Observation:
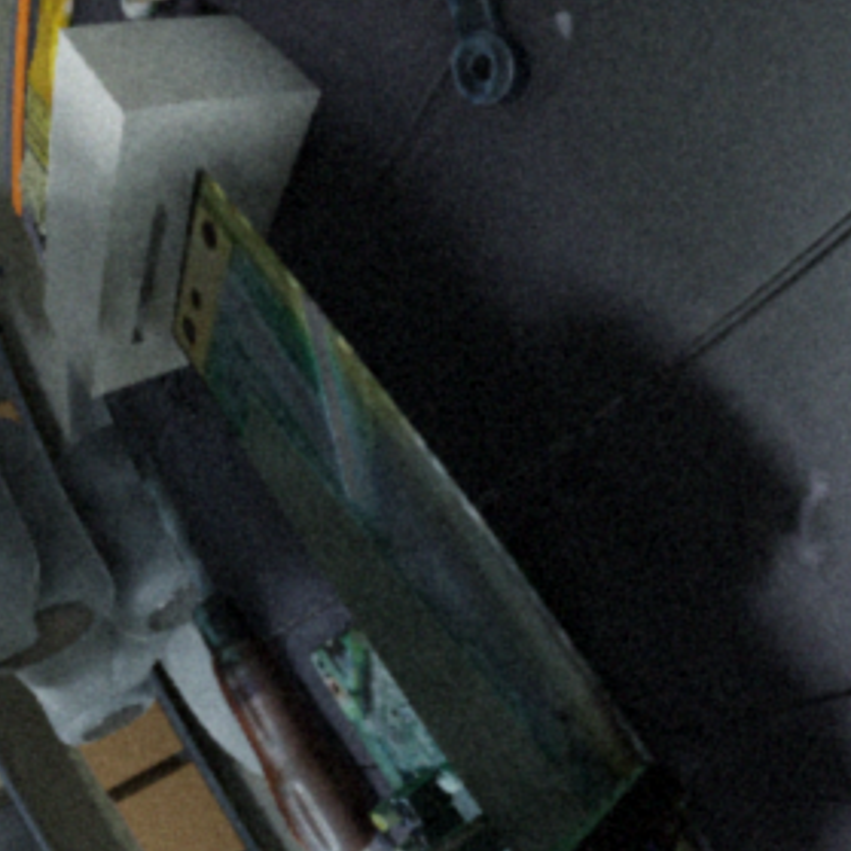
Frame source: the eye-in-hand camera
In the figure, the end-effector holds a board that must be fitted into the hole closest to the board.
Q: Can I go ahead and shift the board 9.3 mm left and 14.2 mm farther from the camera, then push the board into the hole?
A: No. Tilt the board's back end 7° farther from the camera, pivoting on its leading end. Then make that move, and guide it straight in.
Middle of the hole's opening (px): (148, 280)
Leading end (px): (183, 257)
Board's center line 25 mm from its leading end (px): (239, 337)
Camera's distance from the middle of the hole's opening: 16.2 cm
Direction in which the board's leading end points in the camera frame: [-0.52, -0.76, 0.40]
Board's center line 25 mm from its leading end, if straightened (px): (243, 344)
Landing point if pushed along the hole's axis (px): (162, 226)
